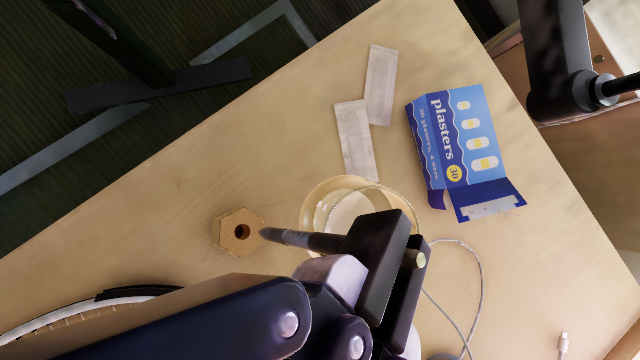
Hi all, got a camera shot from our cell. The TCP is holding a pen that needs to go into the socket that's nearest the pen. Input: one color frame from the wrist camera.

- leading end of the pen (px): [258, 232]
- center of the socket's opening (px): [242, 231]
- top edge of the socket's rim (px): [242, 223]
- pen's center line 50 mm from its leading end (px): [287, 237]

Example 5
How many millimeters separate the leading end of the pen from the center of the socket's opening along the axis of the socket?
Unclear when looking along the axis: probably 12 to 37 mm. A side view would settle it.
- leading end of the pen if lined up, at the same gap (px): [253, 232]
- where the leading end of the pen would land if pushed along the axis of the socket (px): [247, 231]

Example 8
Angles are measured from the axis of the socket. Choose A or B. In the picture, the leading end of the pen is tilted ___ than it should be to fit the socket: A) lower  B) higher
B

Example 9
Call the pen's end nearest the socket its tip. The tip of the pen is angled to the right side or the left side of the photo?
It is angled to the left side.
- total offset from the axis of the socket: 4.1 mm
